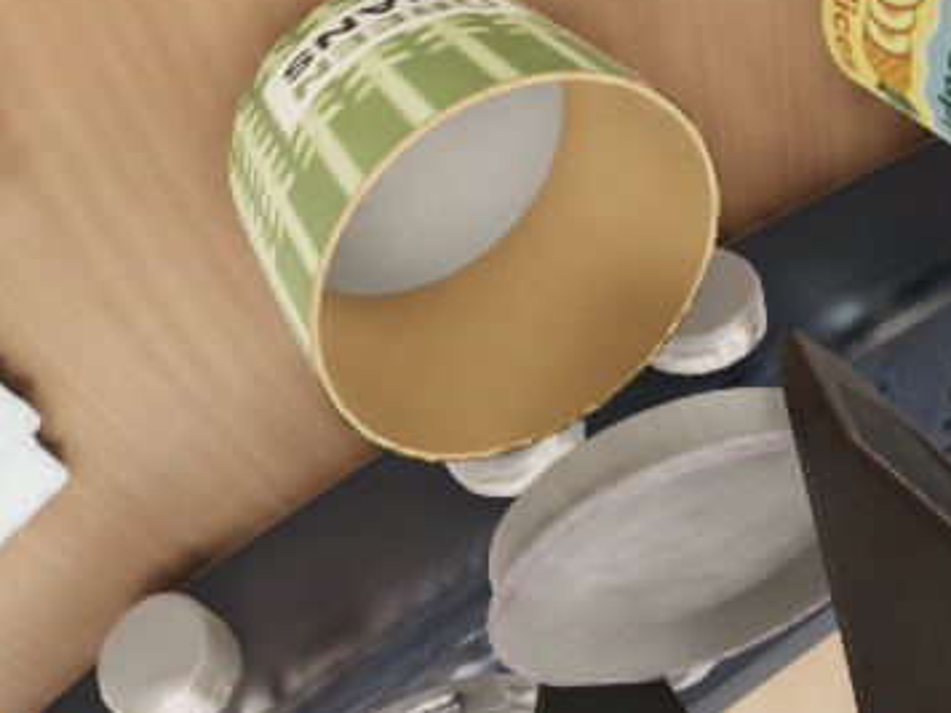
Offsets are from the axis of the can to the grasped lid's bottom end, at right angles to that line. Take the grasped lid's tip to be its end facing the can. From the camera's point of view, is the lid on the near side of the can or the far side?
The far side.
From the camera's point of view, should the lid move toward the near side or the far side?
Toward the near side.
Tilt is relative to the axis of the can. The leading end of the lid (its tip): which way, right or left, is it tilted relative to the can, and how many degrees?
Right, 14°
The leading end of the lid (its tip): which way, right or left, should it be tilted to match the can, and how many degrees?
Left, 14°
